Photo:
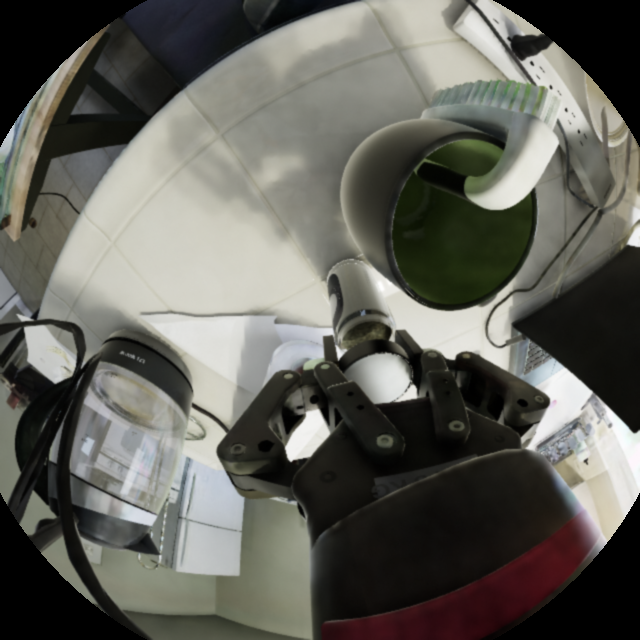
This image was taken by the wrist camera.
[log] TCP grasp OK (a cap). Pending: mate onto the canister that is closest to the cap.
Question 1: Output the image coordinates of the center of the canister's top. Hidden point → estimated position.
(366, 337)

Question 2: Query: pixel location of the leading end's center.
(372, 370)

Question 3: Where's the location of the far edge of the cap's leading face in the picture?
(378, 394)

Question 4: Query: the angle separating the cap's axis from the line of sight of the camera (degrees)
43

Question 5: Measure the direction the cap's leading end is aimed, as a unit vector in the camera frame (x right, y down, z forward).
[-0.04, -0.48, 0.87]

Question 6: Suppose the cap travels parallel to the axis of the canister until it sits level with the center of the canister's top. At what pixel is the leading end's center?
(364, 338)

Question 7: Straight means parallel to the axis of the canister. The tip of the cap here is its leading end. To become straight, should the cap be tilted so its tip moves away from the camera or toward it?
It should be tilted so its tip moves toward the camera.

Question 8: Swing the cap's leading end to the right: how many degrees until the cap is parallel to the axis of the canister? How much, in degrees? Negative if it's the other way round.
2

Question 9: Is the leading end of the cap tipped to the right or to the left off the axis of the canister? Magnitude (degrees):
2° left

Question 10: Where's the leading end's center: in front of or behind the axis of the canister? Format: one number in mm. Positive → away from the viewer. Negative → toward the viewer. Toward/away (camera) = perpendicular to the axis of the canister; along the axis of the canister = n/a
0.3

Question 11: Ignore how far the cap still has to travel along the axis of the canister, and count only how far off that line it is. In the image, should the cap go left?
No

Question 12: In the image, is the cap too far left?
Yes
